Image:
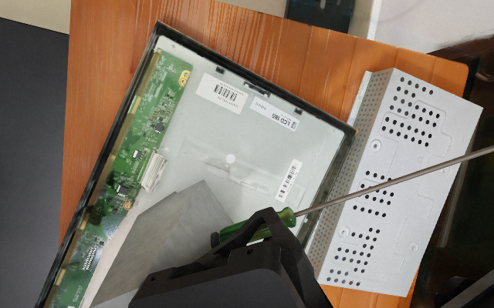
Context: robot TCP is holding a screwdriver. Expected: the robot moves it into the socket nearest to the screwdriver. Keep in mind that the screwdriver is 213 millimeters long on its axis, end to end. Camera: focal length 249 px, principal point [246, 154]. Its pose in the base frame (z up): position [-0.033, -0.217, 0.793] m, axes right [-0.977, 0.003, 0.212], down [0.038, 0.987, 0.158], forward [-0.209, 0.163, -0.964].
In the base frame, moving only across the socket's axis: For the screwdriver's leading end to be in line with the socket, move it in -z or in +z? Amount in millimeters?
+z, 3.7 mm
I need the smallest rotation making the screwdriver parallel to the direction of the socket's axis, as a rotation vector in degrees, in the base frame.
[1, 2, 5]
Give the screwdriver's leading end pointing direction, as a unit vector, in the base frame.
[0.85, 0.40, -0.35]
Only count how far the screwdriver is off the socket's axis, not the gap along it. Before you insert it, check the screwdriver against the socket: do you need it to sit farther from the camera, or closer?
Closer
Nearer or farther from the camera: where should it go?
nearer
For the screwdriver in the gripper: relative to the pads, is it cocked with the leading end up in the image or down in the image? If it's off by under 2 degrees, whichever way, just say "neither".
neither
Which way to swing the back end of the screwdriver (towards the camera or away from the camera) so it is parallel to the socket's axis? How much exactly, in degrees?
Towards, 3.3 degrees
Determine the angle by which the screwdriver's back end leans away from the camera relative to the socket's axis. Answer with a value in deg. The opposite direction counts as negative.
3.3
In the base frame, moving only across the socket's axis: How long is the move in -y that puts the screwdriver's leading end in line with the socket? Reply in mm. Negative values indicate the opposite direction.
-1.1
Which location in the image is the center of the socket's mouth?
[218, 244]
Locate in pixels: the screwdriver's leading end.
[221, 240]
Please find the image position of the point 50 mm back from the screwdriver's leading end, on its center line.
[278, 220]
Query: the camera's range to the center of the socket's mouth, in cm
21.3 cm
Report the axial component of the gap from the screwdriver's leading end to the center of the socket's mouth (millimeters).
2.3 mm
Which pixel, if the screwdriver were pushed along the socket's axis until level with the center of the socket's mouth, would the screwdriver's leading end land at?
[218, 241]
